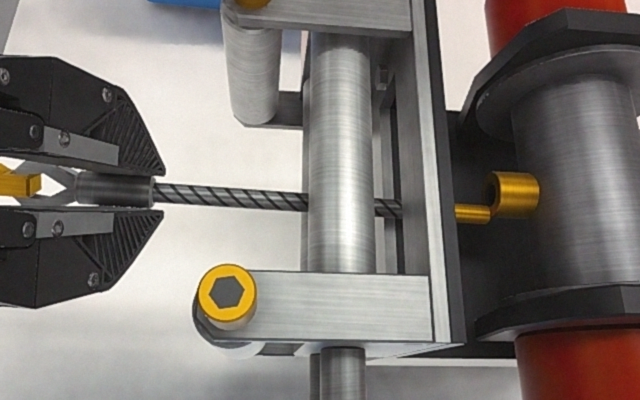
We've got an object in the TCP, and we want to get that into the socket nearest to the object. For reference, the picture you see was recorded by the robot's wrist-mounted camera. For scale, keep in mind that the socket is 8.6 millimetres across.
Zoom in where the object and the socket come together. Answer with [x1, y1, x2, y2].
[420, 160, 540, 280]
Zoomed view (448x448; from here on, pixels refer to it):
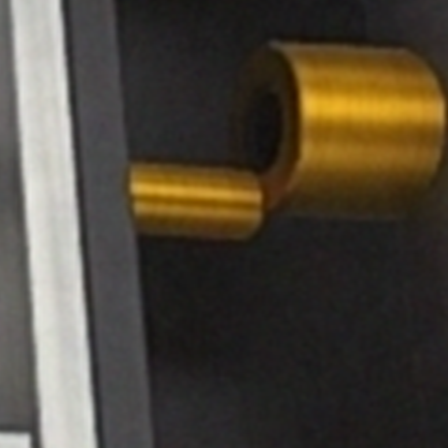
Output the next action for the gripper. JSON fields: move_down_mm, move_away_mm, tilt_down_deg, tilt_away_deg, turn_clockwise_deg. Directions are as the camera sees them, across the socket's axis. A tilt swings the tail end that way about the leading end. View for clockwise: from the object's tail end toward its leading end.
{"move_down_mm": -9.0, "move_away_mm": -1.4, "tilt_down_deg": 1, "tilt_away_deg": 4, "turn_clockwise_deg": 0}
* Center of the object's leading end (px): (250, 205)
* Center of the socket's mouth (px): (263, 128)
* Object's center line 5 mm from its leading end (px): (210, 202)
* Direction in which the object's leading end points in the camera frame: [0.98, 0.07, 0.17]
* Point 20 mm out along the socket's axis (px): (96, 120)
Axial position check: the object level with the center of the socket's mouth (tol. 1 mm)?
Yes
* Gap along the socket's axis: 1 mm
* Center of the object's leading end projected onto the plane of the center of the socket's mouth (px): (254, 205)
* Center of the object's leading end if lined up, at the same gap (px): (259, 128)
